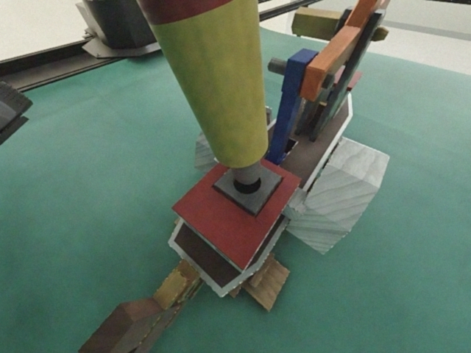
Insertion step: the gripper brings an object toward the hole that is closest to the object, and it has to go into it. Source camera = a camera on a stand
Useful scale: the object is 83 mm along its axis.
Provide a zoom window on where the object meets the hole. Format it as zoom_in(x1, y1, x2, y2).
zoom_in(170, 80, 310, 220)
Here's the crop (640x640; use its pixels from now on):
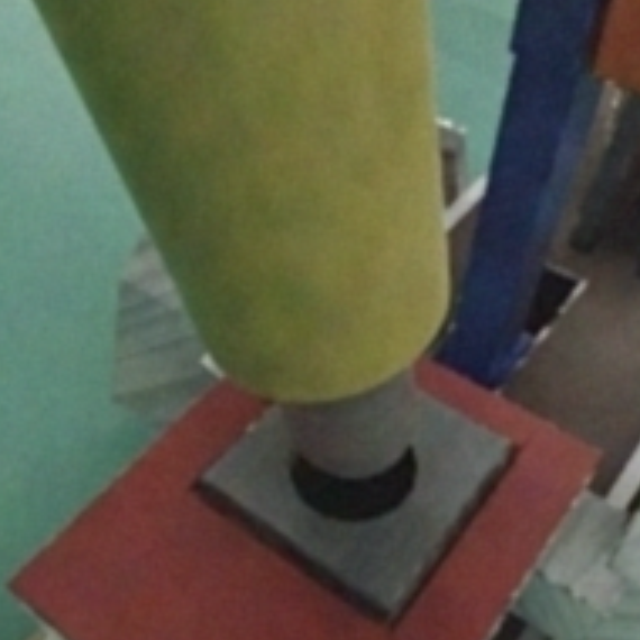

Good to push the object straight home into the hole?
No. Swing the object's top 11.2 degrees right, pivoting on its leading end. Move the object 0.002 m closer to the camera. Then slide it straight in.

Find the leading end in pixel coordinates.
[358, 433]

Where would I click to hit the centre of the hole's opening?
[352, 464]

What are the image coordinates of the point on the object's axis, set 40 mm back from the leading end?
[267, 106]

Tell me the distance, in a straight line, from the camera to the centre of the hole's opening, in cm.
8.4 cm

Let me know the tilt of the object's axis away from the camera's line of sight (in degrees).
34.6 degrees

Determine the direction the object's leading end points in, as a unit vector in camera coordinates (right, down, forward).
[0.22, 0.54, 0.81]

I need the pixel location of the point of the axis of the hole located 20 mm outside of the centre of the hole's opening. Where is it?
[361, 348]

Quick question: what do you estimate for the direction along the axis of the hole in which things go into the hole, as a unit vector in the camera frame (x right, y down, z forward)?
[0.02, 0.56, 0.83]

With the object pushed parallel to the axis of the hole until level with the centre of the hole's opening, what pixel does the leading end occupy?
[356, 451]

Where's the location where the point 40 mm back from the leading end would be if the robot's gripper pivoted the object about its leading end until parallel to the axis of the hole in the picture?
[385, 89]

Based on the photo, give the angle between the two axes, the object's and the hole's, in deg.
11.3 degrees
